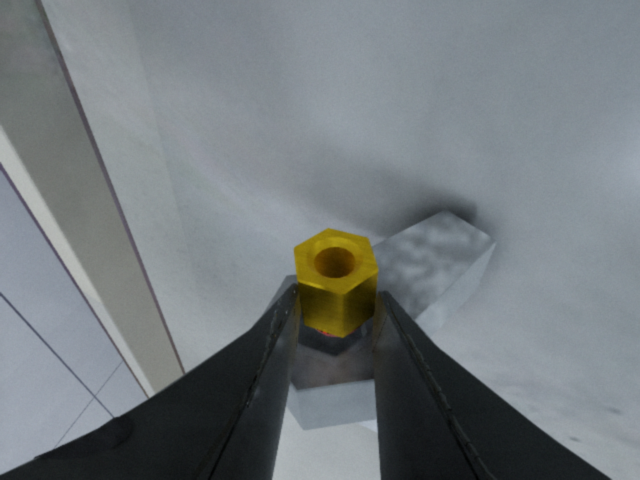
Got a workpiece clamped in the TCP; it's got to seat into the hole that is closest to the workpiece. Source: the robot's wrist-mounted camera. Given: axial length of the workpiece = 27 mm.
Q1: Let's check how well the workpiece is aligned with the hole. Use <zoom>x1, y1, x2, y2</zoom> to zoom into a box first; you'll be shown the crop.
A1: <zoom>240, 230, 440, 430</zoom>
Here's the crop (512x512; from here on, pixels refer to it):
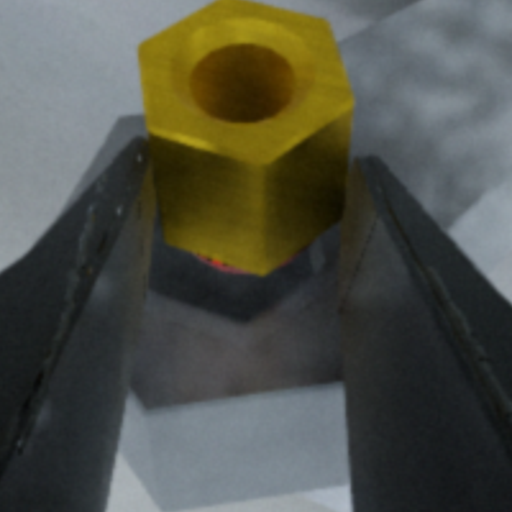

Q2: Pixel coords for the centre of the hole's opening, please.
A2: (228, 231)

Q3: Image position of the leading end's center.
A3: (246, 211)

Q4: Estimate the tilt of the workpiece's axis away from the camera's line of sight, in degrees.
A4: 33.8°

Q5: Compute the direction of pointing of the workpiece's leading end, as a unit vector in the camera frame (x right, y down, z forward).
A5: [0.05, 0.71, 0.71]

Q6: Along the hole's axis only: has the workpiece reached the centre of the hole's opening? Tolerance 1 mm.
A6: no

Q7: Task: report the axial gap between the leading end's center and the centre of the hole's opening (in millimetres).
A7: 7 mm

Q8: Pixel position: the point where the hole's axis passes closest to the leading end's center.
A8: (227, 199)

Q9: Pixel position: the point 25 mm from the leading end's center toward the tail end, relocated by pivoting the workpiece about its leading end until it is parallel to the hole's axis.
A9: (246, 79)

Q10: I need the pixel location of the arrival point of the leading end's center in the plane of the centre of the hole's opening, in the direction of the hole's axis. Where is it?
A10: (246, 243)

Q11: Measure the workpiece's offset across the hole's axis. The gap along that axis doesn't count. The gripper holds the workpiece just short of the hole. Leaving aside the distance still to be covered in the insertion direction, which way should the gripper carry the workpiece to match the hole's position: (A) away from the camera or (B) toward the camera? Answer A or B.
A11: A

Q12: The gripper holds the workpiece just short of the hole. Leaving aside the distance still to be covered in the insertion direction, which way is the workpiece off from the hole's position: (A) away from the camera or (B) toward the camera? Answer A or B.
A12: B

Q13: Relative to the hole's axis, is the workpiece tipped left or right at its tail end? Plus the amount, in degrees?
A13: left, 1.0°

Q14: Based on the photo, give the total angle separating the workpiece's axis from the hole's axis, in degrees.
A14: 1.3°
